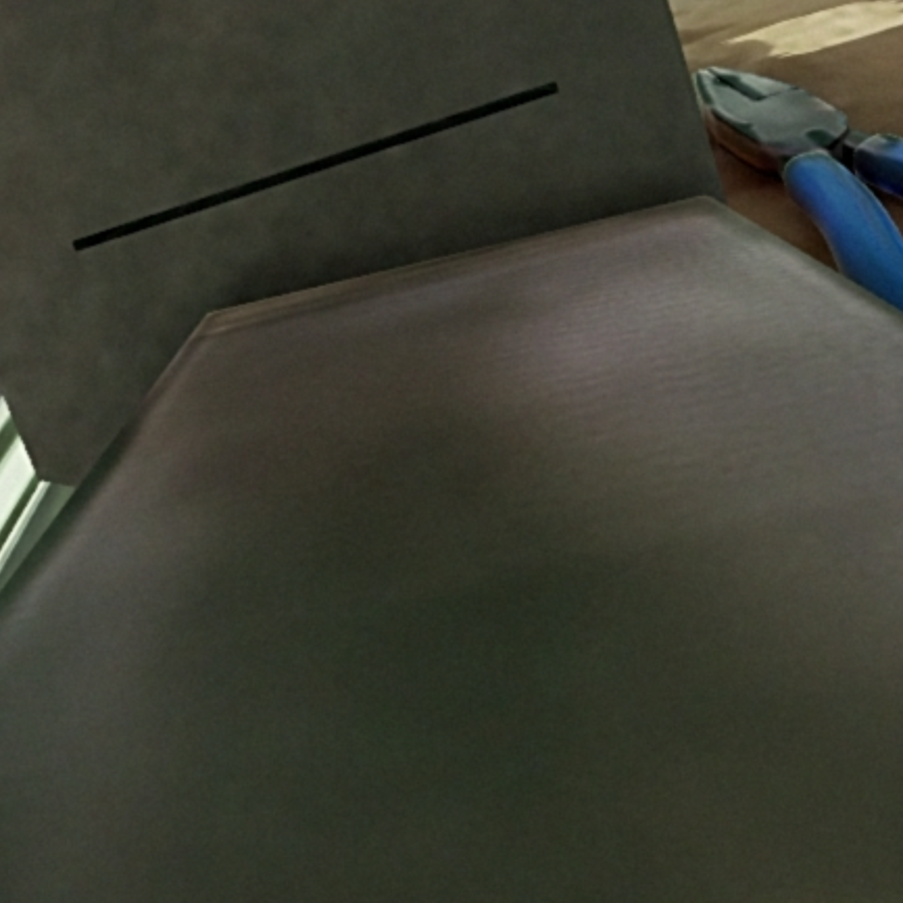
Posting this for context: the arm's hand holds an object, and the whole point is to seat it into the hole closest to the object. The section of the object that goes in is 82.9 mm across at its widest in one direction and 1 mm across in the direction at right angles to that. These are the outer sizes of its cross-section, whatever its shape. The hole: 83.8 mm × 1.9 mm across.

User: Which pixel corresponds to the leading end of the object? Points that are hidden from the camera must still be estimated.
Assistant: (456, 256)
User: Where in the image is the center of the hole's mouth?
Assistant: (313, 167)
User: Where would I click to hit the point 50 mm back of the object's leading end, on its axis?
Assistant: (481, 417)
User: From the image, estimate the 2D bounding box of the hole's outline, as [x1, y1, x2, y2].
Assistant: [74, 83, 556, 249]
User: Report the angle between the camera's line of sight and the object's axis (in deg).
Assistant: 17°
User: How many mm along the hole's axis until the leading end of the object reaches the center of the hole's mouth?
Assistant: Hard to tell when looking along the axis: about 1 to 13 mm. A side view would settle it.
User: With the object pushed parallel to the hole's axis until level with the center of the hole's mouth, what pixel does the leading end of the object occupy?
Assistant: (455, 251)
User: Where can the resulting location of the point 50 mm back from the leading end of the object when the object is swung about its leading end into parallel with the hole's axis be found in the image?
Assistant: (478, 412)
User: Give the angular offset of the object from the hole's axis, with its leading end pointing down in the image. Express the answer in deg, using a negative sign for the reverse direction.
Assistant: -1
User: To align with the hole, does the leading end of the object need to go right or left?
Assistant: left
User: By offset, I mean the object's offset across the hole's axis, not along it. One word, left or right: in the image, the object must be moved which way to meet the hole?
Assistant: left
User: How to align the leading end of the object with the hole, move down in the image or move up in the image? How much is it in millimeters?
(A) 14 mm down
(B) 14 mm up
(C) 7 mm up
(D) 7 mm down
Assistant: B
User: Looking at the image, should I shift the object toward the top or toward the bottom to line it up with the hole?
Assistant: Shift it toward the top of the image.
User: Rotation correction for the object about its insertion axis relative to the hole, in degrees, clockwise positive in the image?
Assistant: -5
